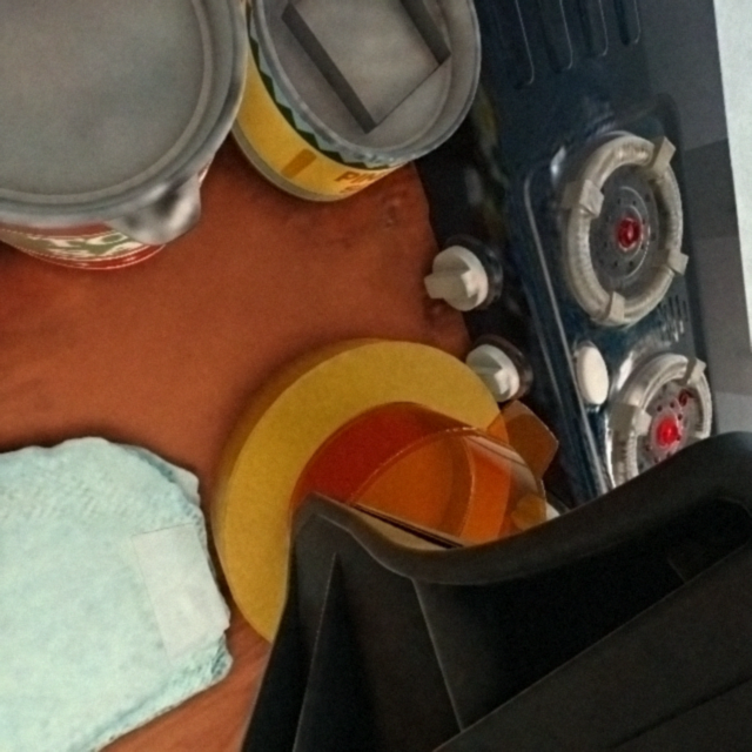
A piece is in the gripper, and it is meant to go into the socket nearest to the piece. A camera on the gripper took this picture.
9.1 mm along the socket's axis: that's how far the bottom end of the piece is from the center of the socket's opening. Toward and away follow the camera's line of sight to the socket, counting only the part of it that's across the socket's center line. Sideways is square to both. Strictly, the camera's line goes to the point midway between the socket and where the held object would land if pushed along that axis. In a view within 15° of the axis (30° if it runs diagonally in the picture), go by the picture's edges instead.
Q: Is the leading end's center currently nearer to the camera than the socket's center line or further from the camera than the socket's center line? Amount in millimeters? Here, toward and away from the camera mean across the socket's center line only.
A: Nearer, 7.8 mm

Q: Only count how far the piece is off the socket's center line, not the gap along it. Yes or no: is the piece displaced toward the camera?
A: Yes

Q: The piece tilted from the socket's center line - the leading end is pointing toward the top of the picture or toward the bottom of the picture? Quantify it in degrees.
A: Up, 5°

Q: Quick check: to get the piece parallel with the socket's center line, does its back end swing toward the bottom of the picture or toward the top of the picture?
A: Up

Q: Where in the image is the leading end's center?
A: x=390, y=505

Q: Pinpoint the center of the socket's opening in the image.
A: x=391, y=504

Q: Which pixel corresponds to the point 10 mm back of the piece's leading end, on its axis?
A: x=402, y=517

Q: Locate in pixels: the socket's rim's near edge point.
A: x=317, y=447

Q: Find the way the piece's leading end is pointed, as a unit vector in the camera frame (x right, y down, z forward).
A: [-0.45, -0.21, 0.87]

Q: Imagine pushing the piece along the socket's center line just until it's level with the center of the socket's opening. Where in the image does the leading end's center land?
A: x=379, y=496

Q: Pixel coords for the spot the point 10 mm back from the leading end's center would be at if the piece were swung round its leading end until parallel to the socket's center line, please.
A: x=403, y=515

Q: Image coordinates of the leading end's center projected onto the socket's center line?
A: x=403, y=513
